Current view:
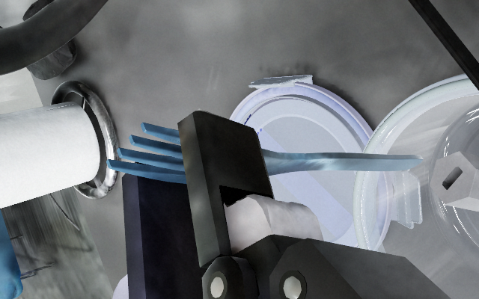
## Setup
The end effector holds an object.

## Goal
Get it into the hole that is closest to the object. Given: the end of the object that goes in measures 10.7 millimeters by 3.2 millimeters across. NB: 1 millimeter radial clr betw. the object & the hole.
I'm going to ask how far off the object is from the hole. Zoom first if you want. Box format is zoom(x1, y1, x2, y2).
zoom(299, 90, 479, 270)
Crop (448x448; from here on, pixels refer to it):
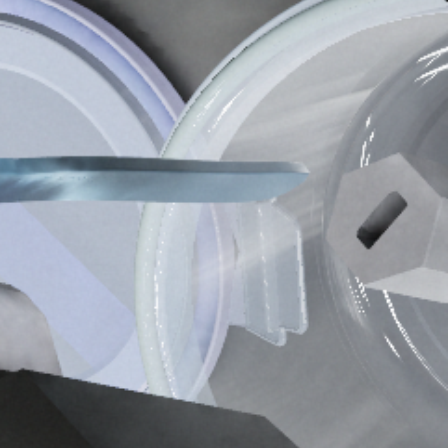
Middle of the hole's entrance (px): (380,219)
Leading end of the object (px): (293,181)
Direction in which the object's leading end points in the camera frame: [0.66, 0.03, 0.75]
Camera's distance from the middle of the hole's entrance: 28.4 cm

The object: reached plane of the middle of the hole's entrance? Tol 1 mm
No
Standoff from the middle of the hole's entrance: 28 mm
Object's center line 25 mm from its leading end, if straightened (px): (199,157)
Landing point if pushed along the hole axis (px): (389,205)

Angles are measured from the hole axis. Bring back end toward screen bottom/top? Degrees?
Toward screen top, 5°

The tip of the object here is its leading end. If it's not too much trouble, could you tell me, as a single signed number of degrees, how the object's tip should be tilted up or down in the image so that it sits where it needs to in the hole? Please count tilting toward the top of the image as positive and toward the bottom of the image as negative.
-5°

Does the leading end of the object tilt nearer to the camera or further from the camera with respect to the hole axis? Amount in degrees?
20 degrees further

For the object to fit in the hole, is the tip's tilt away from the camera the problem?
Yes

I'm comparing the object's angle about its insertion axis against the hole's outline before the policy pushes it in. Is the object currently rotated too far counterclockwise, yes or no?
No.

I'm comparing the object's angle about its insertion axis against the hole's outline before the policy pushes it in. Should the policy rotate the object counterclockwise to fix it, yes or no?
Yes.

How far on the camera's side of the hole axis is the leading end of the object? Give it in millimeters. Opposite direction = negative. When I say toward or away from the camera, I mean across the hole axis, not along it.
1

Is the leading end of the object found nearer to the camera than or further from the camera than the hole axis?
Nearer
